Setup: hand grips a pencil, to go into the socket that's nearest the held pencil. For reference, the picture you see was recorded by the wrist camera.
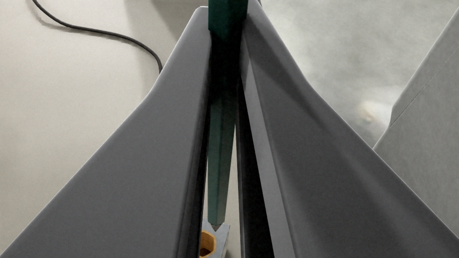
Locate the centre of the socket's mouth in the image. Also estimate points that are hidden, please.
[202, 244]
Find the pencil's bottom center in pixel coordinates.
[215, 231]
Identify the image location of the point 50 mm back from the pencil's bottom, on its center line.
[217, 184]
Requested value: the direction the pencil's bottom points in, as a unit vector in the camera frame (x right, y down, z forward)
[-0.04, 0.51, 0.86]
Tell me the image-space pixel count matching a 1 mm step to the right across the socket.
2.0
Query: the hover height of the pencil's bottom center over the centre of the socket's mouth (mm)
37.6 mm
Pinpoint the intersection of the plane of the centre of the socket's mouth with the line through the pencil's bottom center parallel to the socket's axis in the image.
[214, 253]
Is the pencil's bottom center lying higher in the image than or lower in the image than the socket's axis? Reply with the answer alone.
Lower
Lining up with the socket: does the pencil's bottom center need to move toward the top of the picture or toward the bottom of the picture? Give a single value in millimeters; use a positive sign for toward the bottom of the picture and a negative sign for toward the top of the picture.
-4.7
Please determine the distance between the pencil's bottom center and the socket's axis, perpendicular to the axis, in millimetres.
7.7 mm
